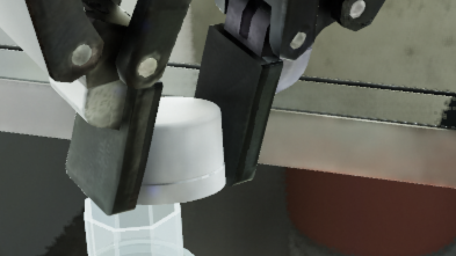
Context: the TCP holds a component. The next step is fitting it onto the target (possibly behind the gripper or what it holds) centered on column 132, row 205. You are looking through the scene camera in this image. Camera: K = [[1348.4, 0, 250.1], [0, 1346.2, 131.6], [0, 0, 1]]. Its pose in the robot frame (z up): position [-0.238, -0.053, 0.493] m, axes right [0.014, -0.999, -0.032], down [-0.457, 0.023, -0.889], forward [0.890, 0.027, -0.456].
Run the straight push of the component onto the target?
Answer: No. Swing the component's top 13° toward the camera, pivoting on its lower end. Shift the component 8.3 mm left and 0.6 mm toward the camera. Then push it straight on.
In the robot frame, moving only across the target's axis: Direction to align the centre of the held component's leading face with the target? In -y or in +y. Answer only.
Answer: +y
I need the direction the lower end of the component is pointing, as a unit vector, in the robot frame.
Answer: [-0.22, -0.02, -0.98]
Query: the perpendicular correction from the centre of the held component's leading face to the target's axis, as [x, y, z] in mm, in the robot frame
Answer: [-1.6, 8.2, 0.0]
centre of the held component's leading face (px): [164, 186]
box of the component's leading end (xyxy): [102, 169, 225, 205]
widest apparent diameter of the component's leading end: 123 px
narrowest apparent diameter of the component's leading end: 35 px
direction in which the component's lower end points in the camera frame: [0.05, 0.97, 0.25]
